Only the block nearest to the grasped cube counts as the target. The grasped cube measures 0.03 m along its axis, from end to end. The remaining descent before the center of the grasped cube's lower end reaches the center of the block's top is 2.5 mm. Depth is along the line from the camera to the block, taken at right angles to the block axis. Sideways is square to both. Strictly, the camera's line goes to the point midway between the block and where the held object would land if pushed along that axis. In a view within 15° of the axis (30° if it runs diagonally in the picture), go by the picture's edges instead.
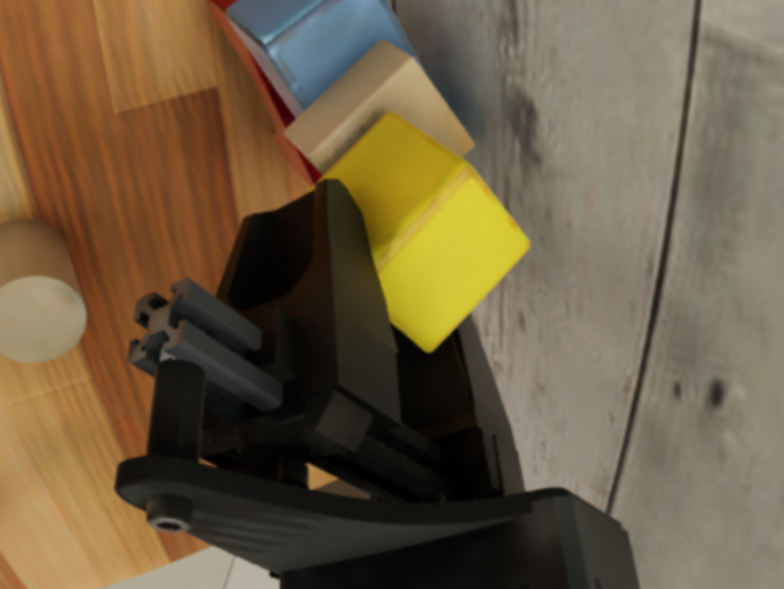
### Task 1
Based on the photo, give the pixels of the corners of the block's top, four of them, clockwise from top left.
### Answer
(306, 158), (414, 55), (478, 145), (383, 238)
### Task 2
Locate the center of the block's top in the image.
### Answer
(398, 151)
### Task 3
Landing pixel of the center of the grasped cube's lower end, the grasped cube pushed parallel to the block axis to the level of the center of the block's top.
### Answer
(366, 192)
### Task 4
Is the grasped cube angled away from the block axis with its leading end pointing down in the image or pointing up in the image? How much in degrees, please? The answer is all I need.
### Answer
Down, 1.5 degrees
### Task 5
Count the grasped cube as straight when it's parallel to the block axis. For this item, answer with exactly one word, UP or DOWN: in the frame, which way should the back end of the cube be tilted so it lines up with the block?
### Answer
DOWN
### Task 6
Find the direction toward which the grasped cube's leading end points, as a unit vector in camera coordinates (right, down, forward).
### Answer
[-0.53, -0.33, 0.78]
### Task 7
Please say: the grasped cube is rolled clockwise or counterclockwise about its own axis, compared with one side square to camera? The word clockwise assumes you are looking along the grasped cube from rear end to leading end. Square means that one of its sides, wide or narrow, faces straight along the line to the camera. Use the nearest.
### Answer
Clockwise
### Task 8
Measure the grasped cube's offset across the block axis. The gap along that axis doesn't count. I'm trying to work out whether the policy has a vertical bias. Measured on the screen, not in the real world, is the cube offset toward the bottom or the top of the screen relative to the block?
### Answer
Bottom
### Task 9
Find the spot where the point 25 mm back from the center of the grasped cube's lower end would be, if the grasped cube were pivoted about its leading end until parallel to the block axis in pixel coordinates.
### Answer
(436, 259)
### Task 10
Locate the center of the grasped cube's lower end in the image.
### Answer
(372, 198)
